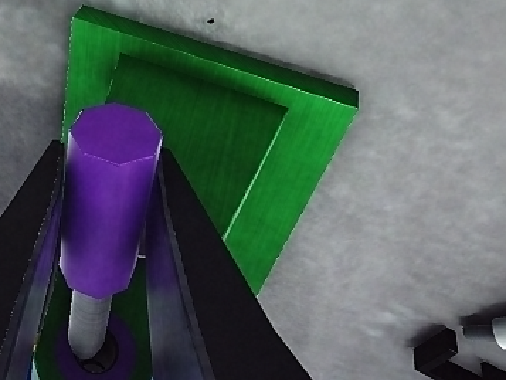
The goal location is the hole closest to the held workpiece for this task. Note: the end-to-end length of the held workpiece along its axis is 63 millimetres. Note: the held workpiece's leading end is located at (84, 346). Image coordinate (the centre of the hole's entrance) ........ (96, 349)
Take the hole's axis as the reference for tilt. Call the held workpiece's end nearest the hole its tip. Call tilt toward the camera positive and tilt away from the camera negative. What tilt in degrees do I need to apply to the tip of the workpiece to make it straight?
-4°

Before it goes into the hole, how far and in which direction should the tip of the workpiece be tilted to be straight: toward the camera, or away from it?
4° away from the camera

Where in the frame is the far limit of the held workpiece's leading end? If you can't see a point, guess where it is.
(87, 331)

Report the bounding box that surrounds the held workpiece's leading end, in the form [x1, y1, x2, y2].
[69, 331, 99, 361]

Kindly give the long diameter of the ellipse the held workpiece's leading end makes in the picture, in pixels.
31 px

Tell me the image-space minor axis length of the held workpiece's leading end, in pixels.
30 px

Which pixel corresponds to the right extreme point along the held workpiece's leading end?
(99, 348)

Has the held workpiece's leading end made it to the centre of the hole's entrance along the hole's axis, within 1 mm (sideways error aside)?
yes

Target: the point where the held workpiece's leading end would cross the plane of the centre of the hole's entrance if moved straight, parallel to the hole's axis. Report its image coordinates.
(84, 347)
